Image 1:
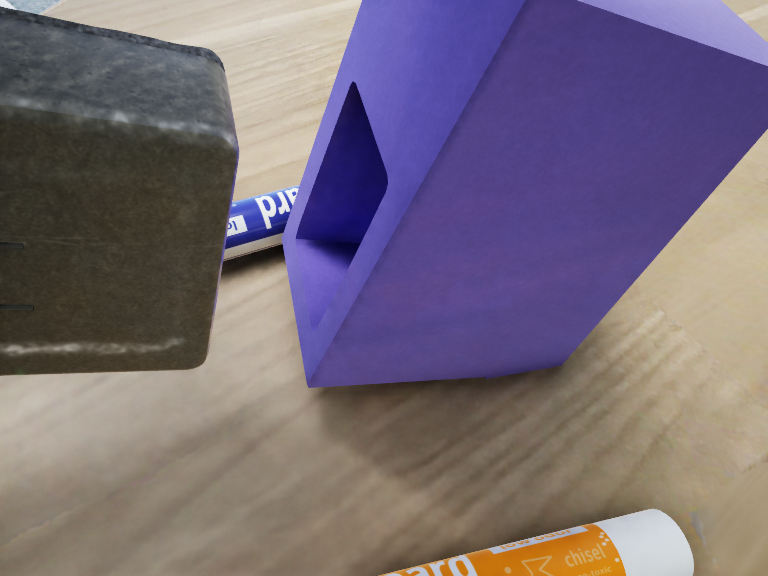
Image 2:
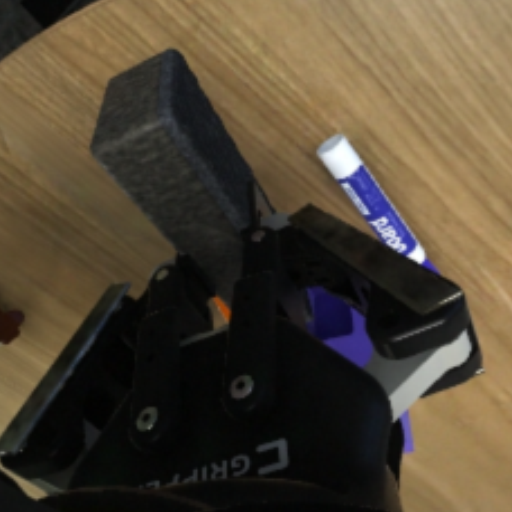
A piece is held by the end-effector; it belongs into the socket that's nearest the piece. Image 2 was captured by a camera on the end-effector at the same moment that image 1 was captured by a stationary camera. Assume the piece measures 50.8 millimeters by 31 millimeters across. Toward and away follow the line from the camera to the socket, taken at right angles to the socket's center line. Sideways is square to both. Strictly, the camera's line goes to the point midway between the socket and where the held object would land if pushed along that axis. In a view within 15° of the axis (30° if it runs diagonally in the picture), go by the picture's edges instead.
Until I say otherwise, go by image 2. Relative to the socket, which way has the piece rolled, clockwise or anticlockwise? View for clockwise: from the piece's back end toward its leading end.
anticlockwise
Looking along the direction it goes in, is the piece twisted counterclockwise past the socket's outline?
Yes.
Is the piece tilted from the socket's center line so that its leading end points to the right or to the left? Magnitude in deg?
1 deg left
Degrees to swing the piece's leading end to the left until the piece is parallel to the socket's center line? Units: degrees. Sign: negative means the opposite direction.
-1
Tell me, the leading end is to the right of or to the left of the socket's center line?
left
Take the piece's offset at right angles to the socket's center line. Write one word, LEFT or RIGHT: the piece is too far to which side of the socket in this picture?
LEFT
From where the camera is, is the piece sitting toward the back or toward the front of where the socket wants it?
front
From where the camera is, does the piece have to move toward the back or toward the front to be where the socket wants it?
back
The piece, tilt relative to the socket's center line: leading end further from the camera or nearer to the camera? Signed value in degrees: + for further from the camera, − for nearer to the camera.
0
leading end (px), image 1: [216, 221]
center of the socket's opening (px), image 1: [331, 217]
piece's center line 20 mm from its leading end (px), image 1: [90, 211]
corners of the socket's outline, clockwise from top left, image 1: [353, 75], [390, 185], [313, 337], [294, 237]
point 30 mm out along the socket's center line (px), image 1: [194, 205]
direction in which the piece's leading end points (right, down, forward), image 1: [0.91, 0.03, 0.41]
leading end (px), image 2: [278, 290]
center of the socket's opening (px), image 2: [320, 295]
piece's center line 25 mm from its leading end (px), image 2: [258, 262]
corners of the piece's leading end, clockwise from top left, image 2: [247, 264], [296, 245], [316, 321], [257, 342]
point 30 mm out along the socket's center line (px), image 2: [300, 265]
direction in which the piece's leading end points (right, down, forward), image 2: [0.41, 0.66, 0.63]
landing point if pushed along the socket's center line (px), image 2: [298, 316]
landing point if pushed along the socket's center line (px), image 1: [357, 231]
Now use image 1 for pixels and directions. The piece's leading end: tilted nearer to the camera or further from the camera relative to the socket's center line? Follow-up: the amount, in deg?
1 deg nearer
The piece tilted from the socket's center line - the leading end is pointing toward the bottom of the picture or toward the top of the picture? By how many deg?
0 deg
